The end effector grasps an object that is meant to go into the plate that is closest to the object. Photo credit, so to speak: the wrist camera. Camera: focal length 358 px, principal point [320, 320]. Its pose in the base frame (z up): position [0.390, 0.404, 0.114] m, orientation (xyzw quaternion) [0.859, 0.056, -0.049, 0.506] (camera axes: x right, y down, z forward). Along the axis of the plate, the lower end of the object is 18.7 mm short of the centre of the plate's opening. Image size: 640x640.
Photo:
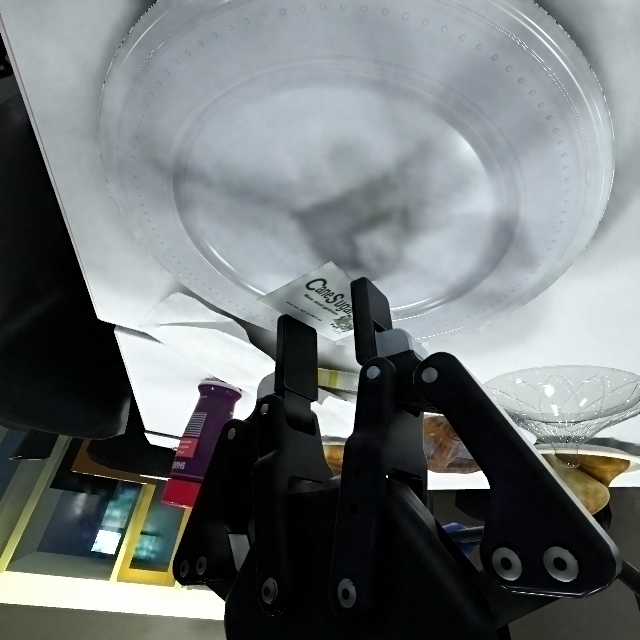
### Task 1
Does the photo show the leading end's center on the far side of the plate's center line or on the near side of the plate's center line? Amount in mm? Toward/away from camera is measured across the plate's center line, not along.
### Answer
Far side, 16 mm
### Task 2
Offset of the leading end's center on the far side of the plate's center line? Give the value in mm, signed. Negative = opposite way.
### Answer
16
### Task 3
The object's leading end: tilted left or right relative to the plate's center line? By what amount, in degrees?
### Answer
Left, 13.0 degrees
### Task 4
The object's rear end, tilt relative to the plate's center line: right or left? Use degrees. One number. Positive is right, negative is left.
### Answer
13.0
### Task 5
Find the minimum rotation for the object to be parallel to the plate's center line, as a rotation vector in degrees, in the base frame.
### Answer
[2, -13, 0]
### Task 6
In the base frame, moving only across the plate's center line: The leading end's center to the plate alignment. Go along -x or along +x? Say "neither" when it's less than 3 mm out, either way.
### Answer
neither
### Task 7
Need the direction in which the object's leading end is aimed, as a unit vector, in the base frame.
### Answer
[-0.22, -0.03, -0.97]
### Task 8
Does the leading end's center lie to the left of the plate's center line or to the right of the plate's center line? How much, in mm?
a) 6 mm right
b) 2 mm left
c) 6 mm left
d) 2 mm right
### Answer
d
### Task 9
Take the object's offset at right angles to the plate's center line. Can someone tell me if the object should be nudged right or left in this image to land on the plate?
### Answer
It should be nudged left.
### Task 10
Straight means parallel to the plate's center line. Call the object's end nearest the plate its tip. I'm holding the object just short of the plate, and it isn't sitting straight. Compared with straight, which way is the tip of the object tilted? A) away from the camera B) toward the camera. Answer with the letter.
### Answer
A
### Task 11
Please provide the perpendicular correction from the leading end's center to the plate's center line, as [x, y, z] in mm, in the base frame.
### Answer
[-1.6, 16.4, 0.0]
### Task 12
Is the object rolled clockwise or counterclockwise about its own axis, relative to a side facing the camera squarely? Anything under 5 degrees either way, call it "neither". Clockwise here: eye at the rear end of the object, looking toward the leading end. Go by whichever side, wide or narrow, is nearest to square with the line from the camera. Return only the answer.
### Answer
Counterclockwise
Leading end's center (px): [331, 307]
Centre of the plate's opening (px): [336, 251]
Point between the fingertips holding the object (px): [330, 305]
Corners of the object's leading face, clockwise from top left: [256, 299], [328, 258], [397, 314], [333, 341]
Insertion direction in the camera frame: [0.14, -0.86, 0.48]
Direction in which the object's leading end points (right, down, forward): [-0.09, -0.86, 0.50]
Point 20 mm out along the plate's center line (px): [330, 289]
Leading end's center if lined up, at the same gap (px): [330, 286]
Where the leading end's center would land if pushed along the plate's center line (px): [336, 274]
